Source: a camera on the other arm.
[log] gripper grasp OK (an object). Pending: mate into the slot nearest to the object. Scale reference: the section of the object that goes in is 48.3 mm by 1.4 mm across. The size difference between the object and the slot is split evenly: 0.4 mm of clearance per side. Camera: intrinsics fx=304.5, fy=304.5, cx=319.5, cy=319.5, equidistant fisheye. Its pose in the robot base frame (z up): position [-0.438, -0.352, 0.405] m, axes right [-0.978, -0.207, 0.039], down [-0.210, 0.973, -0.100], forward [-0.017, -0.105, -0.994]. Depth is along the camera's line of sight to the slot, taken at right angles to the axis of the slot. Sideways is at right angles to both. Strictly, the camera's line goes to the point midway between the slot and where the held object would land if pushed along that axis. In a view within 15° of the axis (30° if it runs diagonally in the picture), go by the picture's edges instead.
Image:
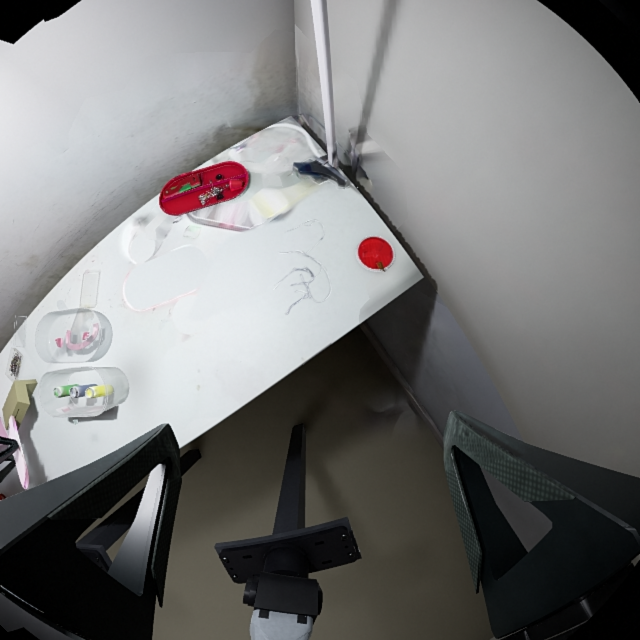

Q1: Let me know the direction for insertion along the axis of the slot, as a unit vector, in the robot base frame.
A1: [0.81, -0.45, -0.37]
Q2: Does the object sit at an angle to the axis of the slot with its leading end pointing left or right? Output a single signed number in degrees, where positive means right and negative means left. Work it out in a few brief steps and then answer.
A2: Leading end at (9, 418)
50 mm back along its center line: (15, 443)
If it were straight, that would be at (15, 442)
The difference has a component of 0.2 px left
At about 0.53 px/mm, that's 0.2 / 0.53 = 0.4 mm
Its back end leans asin(0.4 / 50) = 0° that way
So: 0
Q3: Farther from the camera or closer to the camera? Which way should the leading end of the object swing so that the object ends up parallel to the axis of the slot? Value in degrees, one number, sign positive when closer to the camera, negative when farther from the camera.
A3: -1
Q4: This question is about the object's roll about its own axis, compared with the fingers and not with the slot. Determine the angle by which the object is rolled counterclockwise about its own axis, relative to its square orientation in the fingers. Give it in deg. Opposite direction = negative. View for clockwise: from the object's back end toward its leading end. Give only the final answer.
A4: -9
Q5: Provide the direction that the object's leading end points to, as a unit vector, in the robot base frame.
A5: [0.81, -0.46, -0.37]
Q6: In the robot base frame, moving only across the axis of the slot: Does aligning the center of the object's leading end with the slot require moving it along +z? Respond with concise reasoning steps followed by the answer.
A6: Move right ≈ 10.5 mm, along [-0.50, -0.22, -0.84]
Move farther from the camera ≈ 3.7 mm, along [0.30, 0.87, -0.40]
z: 10.5 × -0.84 + 3.7 × -0.4 = -10.3 mm
So: No
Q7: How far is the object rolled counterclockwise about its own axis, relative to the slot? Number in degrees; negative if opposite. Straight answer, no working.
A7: 5
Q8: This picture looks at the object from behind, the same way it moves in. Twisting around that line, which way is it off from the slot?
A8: Counterclockwise.
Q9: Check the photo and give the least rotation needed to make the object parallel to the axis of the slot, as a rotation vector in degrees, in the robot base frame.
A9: [0, 0, 1]
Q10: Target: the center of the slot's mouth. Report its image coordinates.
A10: (15, 418)
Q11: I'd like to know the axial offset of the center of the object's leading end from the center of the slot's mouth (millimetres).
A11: 2.8 mm
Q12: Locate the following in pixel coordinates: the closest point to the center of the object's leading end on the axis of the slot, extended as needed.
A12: (15, 419)
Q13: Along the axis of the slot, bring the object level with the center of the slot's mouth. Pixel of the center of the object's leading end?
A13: (9, 417)
